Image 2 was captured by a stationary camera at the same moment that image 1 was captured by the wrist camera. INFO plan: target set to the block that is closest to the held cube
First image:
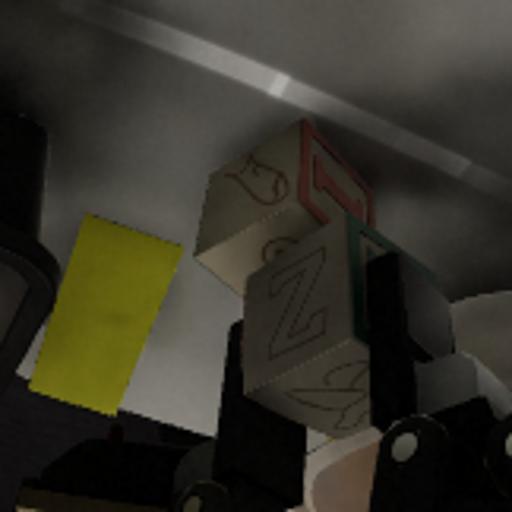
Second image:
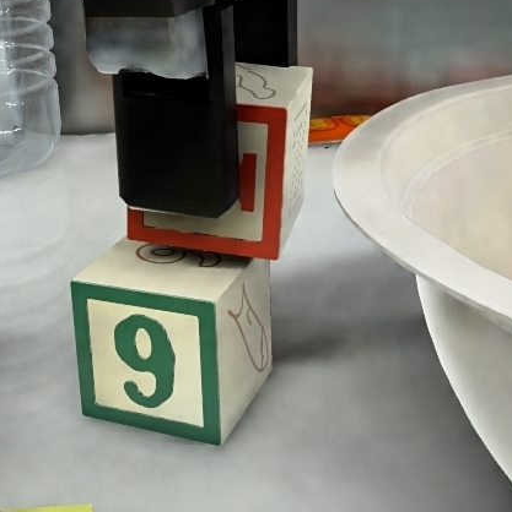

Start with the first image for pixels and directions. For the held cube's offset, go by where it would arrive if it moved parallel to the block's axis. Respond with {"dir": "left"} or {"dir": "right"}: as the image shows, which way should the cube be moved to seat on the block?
{"dir": "left"}

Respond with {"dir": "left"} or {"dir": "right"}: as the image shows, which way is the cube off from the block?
{"dir": "right"}

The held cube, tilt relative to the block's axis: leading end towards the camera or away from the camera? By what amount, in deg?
4 degrees towards

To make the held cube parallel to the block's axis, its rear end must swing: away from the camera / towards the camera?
towards

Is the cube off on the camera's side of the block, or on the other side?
the camera's side

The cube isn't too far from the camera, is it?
No, it isn't.

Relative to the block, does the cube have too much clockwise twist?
No.

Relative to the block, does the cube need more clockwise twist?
Yes.
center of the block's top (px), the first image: (285, 268)
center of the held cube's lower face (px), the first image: (341, 276)
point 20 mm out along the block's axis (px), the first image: (280, 339)
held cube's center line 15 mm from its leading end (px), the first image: (344, 333)
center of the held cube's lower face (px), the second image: (219, 220)
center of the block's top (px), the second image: (172, 258)
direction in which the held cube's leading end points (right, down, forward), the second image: [0.00, 0.94, 0.34]
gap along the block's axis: 4.3 mm
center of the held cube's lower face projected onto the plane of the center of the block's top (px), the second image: (220, 240)
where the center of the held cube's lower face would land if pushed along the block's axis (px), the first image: (342, 261)

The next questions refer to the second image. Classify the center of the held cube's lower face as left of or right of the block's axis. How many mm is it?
9.6 mm right
